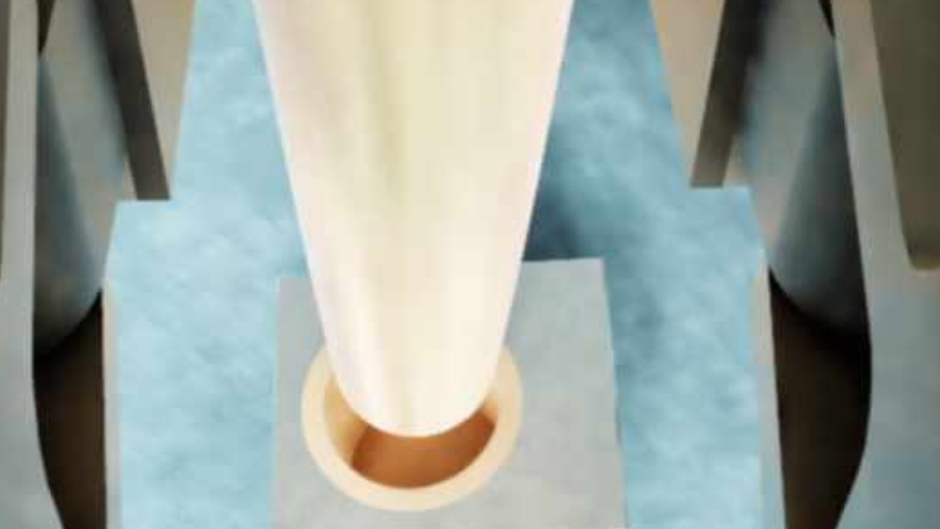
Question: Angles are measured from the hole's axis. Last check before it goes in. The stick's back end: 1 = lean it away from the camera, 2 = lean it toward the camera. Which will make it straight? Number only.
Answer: 1
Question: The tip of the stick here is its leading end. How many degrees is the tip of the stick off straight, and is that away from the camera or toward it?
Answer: 10°, away from the camera
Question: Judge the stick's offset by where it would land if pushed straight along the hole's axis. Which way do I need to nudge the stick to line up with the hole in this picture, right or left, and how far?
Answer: Left, 2.2 mm
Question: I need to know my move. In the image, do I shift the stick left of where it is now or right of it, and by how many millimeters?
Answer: Left of it, 2.2 mm
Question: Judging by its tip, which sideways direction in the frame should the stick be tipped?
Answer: Right
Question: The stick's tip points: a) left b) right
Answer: a
